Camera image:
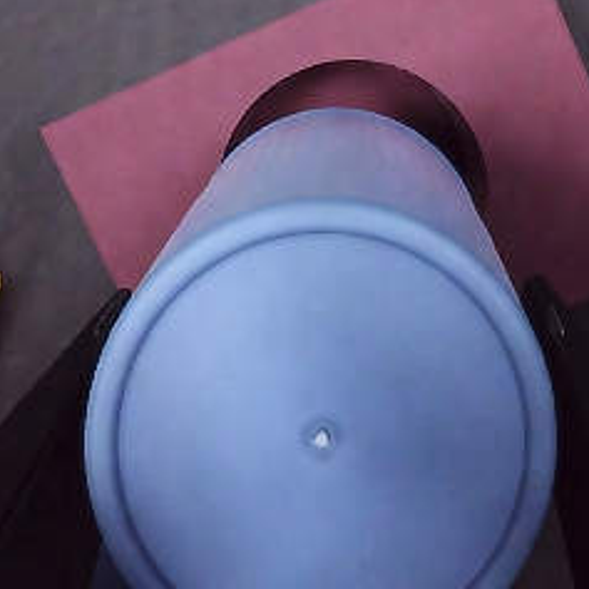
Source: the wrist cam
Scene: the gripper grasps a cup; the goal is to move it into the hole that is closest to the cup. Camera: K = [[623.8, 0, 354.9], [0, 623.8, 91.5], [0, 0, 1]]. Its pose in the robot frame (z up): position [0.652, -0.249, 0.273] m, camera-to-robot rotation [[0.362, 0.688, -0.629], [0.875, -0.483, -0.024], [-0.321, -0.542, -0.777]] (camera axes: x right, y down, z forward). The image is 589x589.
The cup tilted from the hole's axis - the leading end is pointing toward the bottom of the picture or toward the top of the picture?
down
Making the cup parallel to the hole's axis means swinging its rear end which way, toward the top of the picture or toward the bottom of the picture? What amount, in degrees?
6.2° down
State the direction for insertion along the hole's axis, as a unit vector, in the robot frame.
[-0.67, 0.00, -0.74]
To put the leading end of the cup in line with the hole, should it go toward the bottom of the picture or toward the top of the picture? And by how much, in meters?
0.0128 m up
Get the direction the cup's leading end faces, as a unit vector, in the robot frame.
[-0.60, -0.06, -0.80]
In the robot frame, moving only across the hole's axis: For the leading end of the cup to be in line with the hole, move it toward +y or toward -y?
+y
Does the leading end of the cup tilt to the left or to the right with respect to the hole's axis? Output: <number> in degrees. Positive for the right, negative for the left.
-0.3
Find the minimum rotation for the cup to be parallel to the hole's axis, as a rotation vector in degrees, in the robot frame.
[2, 5, -2]
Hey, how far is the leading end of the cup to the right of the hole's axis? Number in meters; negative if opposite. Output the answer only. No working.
-0.0049
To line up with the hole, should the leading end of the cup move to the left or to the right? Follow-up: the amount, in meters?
0.0049 m right
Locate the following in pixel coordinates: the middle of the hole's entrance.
(353, 195)
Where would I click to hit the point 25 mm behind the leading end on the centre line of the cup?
(334, 273)
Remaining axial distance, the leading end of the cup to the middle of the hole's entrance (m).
Hard to tell from nearly end-on: about 0.0080 to 0.0290 m. A side view would settle it.
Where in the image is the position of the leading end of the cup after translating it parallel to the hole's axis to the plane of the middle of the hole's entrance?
(338, 234)
